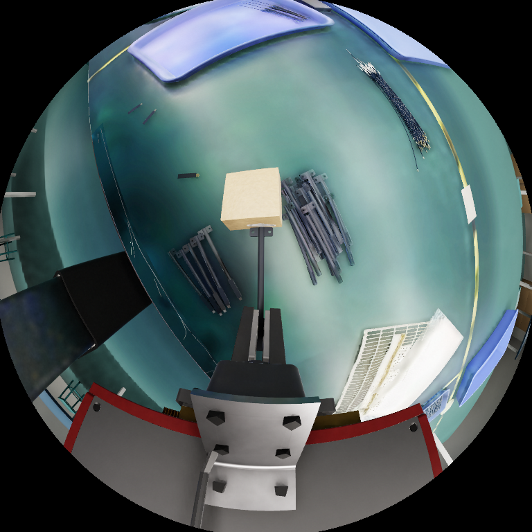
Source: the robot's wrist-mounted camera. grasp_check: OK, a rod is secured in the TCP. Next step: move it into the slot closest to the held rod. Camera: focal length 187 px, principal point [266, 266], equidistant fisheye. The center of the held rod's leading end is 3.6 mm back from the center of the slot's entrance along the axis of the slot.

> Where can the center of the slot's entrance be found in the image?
[261, 225]

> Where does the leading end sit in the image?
[261, 227]

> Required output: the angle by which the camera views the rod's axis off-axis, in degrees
68.1

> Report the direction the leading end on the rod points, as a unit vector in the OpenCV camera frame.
[0.01, -0.98, 0.18]

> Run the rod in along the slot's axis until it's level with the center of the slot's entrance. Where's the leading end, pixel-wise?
[261, 223]

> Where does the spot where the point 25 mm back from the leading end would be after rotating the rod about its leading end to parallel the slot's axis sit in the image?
[260, 258]

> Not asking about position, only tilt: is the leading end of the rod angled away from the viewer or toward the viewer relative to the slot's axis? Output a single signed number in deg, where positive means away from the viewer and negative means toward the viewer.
-1.4

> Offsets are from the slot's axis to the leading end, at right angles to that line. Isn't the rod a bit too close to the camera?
Yes

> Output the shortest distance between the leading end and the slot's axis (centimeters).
0.36
